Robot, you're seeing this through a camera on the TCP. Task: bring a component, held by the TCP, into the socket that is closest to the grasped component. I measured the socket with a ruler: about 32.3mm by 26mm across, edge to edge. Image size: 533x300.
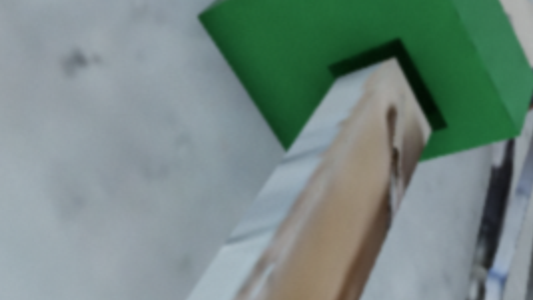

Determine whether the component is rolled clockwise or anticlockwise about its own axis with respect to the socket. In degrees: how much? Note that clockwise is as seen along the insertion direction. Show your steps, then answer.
Across its leading end, its midline runs from (366, 66) to (402, 138)
Matched to the socket, that would run from (365, 67) to (403, 137)
So it's rolled about 2° clockwise
Final answer: clockwise, 2°
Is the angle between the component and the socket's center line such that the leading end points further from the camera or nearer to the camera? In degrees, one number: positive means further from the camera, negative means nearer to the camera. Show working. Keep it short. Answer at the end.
If it were straight, the component would be seen about 36° from end-on
It's seen about 33° from end-on
Its rear end leans 36 - 33 = 3° nearer to the camera, so its leading end points further from the camera
Final answer: 3
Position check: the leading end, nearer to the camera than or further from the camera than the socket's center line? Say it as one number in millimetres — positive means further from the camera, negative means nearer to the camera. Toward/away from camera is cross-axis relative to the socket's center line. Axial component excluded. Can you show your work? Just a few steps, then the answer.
Leading end at (384, 103), socket at (387, 96)
Gap along the axis ≈ 1.1 mm
Pushed straight in, it lands at (386, 101)
Its miss has a component of 4.8 px further from the camera
Scale that way ≈ 2.69 px/mm
Offset = 4.8 / 2.69 = 1.8 mm
Final answer: 1.8
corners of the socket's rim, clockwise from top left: (326, 66), (399, 37), (448, 127), (376, 148)
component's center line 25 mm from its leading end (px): (358, 145)
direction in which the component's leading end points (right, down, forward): [0.43, -0.56, 0.71]
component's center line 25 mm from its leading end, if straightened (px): (358, 149)
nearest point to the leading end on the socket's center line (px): (385, 98)
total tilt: 3°
